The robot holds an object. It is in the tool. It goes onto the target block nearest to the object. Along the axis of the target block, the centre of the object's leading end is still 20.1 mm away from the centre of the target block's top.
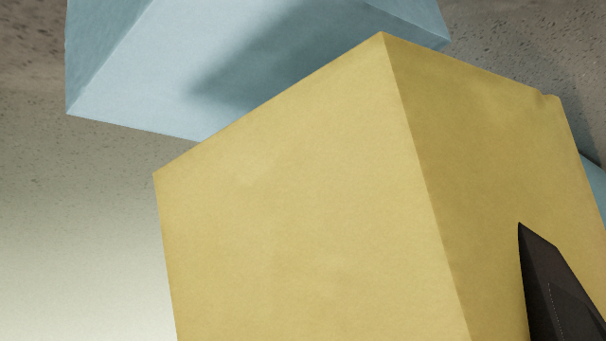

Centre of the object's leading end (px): (359, 133)
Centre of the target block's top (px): (260, 77)
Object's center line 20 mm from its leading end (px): (382, 228)
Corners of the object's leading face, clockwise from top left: (151, 172), (379, 25), (559, 96), (349, 188)
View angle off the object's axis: 71 degrees
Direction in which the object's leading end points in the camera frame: [-0.19, -0.94, 0.29]
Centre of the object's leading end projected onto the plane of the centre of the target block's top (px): (337, 54)
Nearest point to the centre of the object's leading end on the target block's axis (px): (276, 157)
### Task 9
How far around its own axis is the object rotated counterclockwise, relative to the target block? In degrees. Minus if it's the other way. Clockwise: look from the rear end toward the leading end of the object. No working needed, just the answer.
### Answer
-2
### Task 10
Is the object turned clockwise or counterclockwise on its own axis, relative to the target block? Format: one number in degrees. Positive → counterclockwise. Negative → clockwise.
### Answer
-2
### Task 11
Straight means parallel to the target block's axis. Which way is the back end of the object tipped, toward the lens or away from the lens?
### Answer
Away from the lens
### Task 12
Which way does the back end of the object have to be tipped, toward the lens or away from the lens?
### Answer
Toward the lens
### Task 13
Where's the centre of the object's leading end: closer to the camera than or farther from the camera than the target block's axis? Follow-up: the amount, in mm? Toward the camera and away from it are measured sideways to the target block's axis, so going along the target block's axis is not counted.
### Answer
1.8 mm closer
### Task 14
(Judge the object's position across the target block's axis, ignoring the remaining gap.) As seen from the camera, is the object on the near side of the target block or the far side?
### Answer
near
